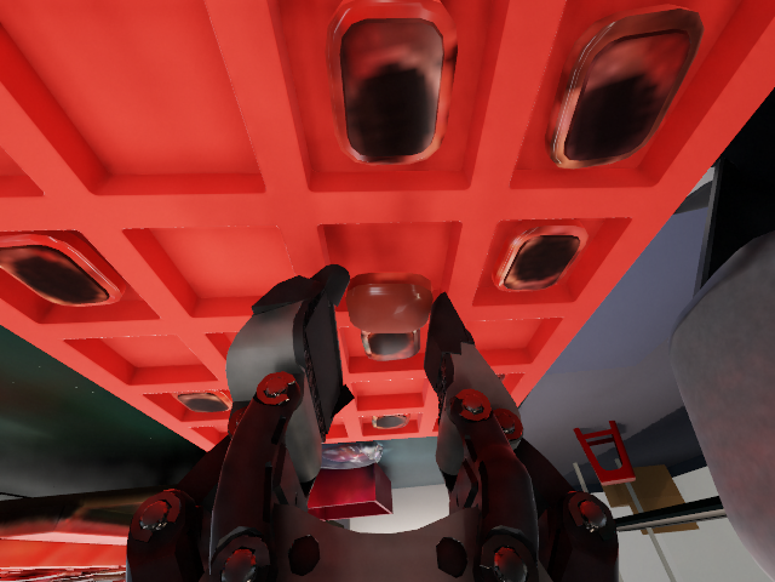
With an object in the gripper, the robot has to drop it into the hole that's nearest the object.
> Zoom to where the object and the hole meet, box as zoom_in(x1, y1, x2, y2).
zoom_in(280, 160, 540, 420)
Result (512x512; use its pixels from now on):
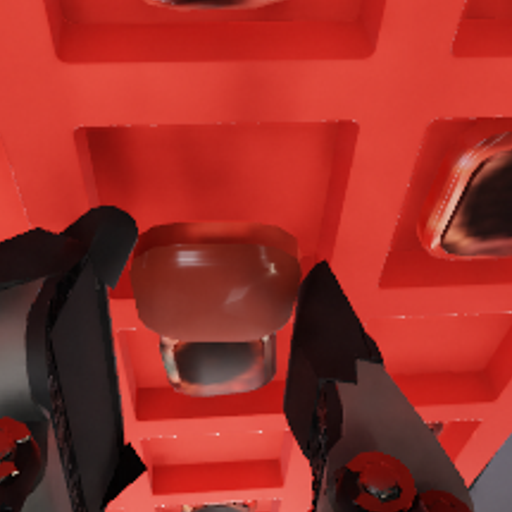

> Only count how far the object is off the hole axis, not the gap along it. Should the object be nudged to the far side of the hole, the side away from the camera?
No

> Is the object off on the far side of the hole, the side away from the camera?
Yes

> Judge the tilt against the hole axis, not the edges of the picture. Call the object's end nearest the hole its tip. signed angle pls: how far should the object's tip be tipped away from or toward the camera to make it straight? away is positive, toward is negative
+8°

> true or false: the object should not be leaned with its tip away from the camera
false

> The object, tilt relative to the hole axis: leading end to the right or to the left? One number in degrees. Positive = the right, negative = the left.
5

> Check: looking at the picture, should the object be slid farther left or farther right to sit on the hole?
Farther right

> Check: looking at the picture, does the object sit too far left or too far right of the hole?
Too far left
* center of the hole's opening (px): (218, 223)
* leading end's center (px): (214, 266)
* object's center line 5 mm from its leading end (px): (215, 288)
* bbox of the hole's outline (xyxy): [71, 115, 365, 304]
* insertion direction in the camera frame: [-0.07, -0.77, 0.63]
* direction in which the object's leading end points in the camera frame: [0.00, -0.86, 0.51]
